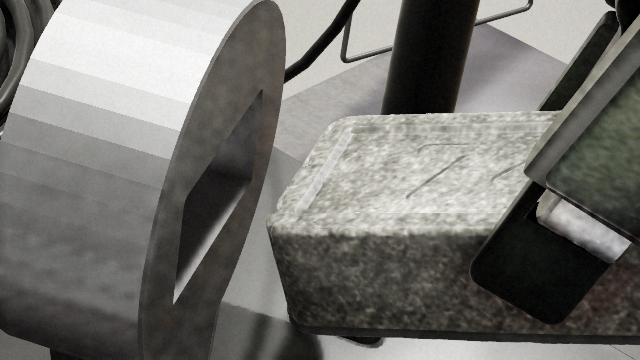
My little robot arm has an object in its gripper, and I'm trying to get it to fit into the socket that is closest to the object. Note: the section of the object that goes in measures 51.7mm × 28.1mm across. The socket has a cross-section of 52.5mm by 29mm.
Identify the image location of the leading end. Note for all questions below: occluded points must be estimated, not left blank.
[304, 220]

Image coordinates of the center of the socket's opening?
[220, 190]

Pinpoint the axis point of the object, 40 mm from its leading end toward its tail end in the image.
[469, 220]

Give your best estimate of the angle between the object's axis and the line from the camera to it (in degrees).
66.3°

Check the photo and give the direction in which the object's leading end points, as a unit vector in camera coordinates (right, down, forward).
[-0.92, 0.02, 0.39]

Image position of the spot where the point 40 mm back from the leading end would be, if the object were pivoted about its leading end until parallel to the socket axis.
[469, 270]

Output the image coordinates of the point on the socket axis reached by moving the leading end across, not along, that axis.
[300, 214]

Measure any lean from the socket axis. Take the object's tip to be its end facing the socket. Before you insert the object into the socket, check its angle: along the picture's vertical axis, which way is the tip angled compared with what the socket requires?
Down

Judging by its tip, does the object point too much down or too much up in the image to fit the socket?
down

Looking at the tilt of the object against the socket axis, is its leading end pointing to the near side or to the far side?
far side

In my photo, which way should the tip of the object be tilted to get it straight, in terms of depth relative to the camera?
Toward the camera

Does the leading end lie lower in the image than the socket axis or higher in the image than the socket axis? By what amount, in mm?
lower, 1.1 mm

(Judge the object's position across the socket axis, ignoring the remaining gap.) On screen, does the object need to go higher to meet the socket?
Yes

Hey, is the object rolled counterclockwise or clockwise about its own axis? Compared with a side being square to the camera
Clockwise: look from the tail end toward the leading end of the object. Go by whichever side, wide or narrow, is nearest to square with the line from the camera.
counterclockwise

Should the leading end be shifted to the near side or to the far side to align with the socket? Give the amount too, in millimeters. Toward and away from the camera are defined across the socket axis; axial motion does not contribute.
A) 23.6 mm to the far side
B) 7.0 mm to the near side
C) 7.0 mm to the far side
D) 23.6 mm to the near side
B

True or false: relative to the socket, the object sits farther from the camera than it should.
True
